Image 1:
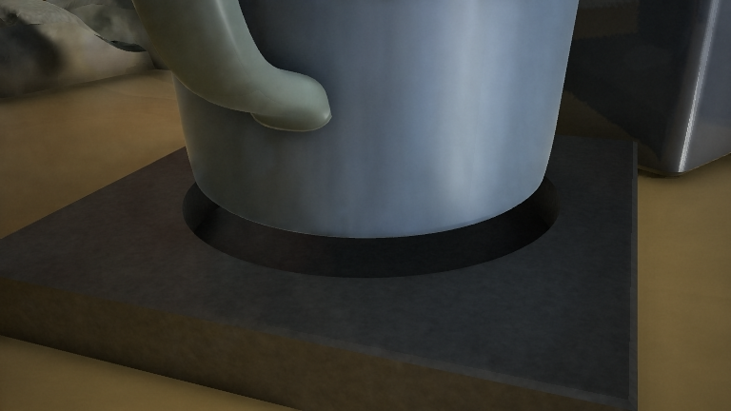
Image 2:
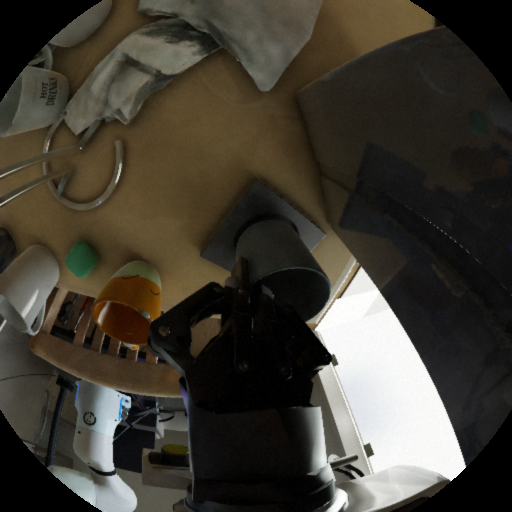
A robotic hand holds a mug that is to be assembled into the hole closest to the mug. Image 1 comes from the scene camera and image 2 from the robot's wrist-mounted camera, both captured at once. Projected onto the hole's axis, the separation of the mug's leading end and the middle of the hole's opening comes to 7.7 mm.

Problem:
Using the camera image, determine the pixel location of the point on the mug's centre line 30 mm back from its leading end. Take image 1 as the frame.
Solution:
[367, 23]
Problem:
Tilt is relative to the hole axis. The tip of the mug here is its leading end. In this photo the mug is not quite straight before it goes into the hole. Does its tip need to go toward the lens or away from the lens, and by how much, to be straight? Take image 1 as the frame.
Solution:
Toward the lens, 3°
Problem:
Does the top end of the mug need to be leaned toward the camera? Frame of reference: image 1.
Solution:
No
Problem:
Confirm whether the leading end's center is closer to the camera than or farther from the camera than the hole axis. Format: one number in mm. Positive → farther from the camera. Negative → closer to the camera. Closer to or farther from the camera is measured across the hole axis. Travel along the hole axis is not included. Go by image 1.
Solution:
-0.5
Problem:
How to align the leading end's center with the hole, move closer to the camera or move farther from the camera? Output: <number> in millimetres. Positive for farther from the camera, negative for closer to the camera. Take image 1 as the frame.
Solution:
+0.5
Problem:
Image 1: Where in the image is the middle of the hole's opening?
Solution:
[370, 188]
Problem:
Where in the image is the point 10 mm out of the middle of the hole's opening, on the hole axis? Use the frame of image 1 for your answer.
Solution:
[369, 147]
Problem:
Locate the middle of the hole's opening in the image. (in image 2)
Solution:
[267, 244]
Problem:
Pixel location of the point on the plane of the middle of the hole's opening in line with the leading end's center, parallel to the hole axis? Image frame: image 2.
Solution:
[267, 245]
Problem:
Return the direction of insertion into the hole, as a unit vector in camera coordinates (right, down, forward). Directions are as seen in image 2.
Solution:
[-0.15, -0.55, 0.82]
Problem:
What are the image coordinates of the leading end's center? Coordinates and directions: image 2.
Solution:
[268, 248]
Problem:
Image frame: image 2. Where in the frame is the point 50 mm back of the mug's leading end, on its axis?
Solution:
[277, 275]
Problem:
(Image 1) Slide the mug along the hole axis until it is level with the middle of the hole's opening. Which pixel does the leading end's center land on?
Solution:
[369, 189]
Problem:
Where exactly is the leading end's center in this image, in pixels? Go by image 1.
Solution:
[368, 157]
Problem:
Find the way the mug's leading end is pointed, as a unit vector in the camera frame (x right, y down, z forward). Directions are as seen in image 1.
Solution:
[0.01, 0.90, 0.44]
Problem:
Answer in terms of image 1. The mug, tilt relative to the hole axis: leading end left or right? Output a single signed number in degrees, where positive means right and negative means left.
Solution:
0
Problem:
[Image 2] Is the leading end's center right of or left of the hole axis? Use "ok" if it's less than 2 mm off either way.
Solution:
ok
